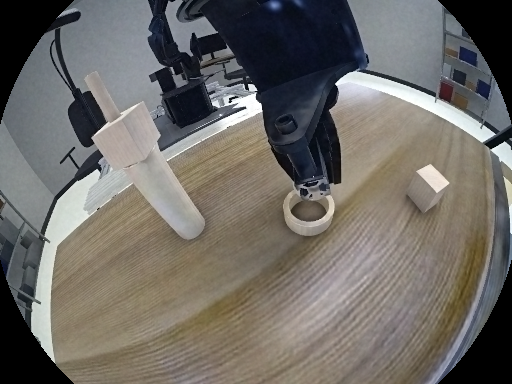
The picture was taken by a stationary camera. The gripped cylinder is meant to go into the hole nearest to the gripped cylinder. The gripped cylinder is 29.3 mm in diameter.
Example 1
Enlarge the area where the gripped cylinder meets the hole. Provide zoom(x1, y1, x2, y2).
zoom(260, 130, 360, 230)
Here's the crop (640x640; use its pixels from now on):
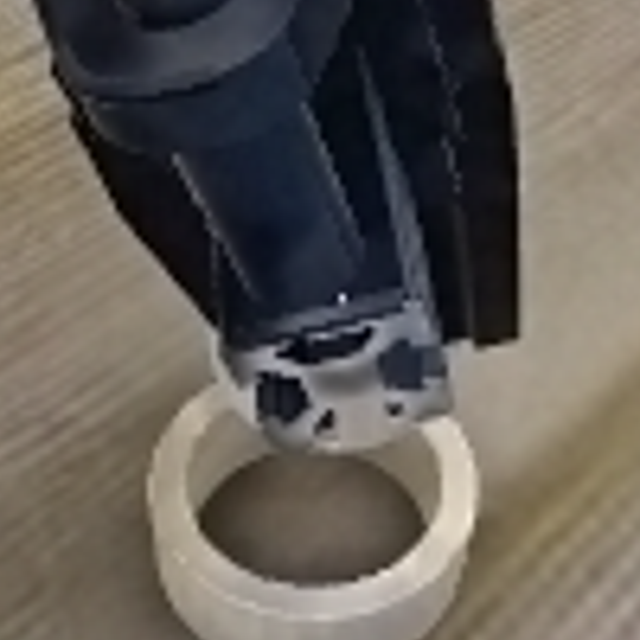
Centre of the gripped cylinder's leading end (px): (333, 347)
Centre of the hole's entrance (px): (313, 474)
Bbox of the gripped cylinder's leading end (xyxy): [211, 255, 455, 452]
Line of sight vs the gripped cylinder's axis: 38°
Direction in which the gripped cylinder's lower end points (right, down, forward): [0.21, 0.58, 0.79]
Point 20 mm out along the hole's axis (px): (316, 364)
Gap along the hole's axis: 16 mm
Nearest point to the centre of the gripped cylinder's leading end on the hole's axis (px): (316, 385)
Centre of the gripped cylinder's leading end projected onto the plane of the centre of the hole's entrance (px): (329, 437)
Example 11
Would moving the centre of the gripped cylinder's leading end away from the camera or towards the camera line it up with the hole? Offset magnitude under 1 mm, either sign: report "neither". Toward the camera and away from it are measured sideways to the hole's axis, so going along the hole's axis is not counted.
Towards
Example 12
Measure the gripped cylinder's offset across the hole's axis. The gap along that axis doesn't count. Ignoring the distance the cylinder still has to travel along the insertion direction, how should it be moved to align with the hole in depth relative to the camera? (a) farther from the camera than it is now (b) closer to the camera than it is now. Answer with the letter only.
b
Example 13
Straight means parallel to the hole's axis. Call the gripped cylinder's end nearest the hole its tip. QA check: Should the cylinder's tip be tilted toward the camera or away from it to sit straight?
The tip should be tilted 7° toward the camera.
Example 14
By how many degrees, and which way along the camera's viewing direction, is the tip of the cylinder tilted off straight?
7° away from the camera
